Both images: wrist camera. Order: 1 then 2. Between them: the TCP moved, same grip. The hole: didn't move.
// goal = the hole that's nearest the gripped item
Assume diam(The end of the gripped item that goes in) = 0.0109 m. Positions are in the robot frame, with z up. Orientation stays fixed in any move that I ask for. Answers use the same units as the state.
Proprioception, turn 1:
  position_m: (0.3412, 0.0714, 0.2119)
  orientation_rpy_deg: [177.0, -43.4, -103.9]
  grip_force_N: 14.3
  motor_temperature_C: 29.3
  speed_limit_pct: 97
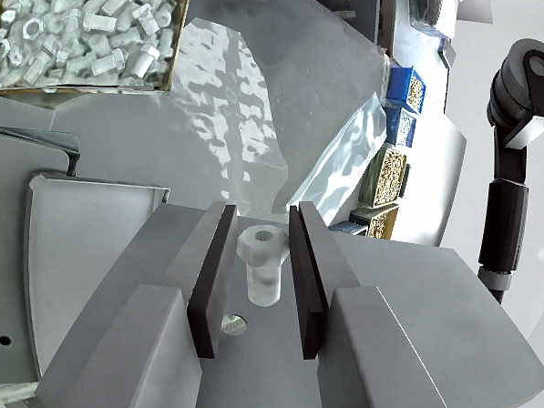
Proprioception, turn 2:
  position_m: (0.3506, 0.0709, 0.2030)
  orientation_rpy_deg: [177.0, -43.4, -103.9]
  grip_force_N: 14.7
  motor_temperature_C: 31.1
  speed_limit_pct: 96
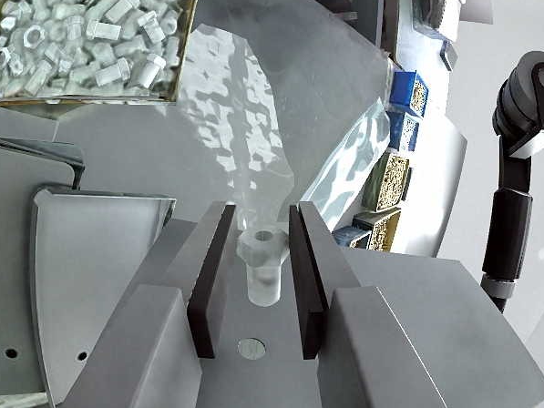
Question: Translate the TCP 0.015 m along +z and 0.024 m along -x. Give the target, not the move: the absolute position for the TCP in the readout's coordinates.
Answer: (0.3266, 0.0709, 0.2180)
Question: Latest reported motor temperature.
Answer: 31.1 C
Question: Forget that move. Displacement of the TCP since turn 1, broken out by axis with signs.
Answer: (0.0094, -0.0005, -0.0089)
